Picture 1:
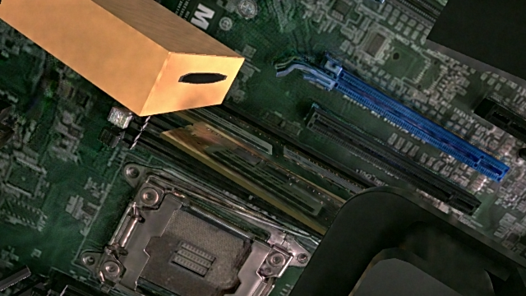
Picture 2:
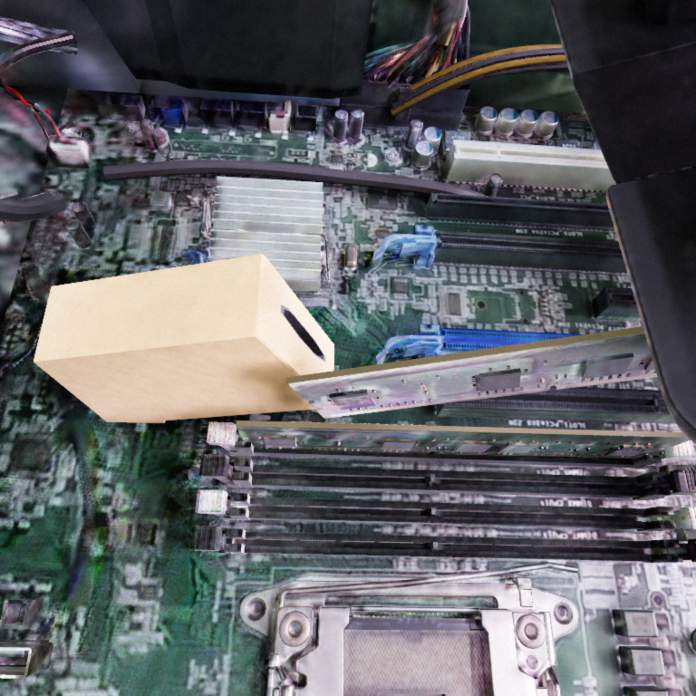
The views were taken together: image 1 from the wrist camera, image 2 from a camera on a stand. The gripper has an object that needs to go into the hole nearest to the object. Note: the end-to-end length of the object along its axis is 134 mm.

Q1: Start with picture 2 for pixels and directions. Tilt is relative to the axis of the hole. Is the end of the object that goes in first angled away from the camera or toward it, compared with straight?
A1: toward
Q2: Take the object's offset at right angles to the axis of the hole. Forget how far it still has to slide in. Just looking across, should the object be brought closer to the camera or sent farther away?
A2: farther away
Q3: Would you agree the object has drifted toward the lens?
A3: Yes
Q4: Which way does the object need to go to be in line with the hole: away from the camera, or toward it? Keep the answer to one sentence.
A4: It needs to go away from the camera.
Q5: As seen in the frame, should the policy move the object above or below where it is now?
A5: Above
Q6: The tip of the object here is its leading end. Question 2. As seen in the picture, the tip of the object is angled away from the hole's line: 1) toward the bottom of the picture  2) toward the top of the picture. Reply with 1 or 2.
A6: 1
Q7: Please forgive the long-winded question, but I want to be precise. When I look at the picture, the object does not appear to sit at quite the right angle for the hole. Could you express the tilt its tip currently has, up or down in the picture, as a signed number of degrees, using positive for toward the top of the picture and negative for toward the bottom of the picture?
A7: -2.7°
